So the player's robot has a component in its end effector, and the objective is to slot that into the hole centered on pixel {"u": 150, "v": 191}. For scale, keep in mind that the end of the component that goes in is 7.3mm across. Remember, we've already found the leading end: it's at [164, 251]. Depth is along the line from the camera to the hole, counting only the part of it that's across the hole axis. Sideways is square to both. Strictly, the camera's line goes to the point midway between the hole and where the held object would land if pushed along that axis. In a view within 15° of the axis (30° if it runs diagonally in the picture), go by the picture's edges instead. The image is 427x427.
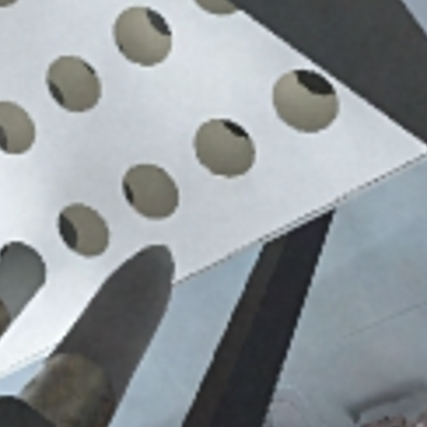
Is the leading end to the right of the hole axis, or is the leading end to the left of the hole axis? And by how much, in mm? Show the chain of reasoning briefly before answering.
Leading end at [164, 251], hole at [150, 191]
Gap along the axis ≈ 11.6 mm
Pushed straight in, it lands at [185, 217]
Its miss has a component of 43.6 px right
Scale that way ≈ 5.3 px/mm
Offset = 43.6 / 5.3 = 8.2 mm
Answer: 8.2 mm right
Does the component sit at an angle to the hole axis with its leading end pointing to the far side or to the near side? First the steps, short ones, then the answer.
If it were straight, the component would be seen about 39° from end-on
It's seen about 24° from end-on
Its rear end leans 39 - 24 = 15° to the near side, so its leading end points to the far side
Answer: far side
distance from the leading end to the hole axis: 8.2 mm
